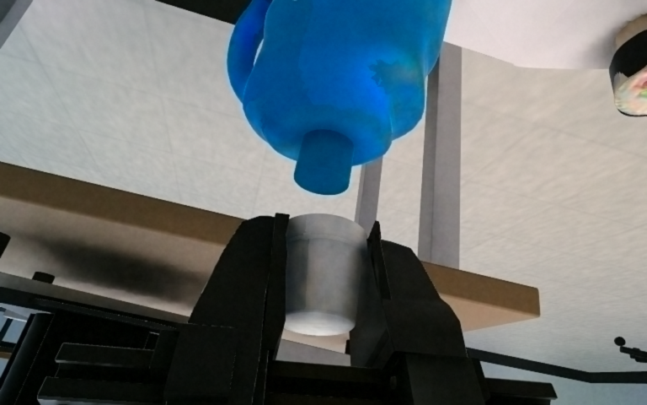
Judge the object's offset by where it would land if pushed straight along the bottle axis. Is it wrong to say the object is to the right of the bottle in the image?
No

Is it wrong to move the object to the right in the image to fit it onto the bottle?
Yes

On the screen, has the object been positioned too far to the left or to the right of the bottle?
It has been positioned too far to the right.

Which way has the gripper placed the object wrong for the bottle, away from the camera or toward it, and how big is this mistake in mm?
Away from the camera, 6 mm.

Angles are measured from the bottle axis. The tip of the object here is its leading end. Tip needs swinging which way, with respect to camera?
Toward the camera.

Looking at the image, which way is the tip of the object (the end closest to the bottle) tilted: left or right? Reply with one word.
left

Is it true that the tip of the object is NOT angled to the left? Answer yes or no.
no

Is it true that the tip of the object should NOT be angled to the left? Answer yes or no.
yes
